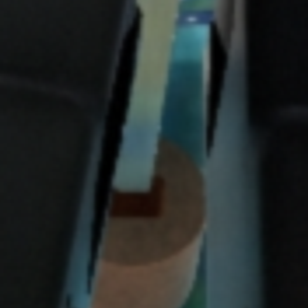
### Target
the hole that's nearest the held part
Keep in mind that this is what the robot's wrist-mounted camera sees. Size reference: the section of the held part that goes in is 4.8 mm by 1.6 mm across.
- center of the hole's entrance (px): (131, 196)
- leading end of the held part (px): (132, 187)
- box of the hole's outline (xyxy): [95, 175, 167, 217]
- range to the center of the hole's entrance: 25.8 cm
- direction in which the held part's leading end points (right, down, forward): [-0.01, 0.39, 0.92]
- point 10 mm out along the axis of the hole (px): (135, 160)
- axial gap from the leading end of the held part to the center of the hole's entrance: 6 mm
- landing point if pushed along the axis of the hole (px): (129, 208)
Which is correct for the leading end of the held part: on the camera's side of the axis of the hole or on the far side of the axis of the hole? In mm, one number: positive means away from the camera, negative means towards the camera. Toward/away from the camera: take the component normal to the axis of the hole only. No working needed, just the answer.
-2
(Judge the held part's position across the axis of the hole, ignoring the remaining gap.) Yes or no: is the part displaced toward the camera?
Yes
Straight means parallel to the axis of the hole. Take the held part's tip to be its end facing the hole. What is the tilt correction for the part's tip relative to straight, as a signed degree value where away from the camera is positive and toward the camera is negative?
-9°
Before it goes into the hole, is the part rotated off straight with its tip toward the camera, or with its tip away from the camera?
It's rotated with its tip away from the camera.
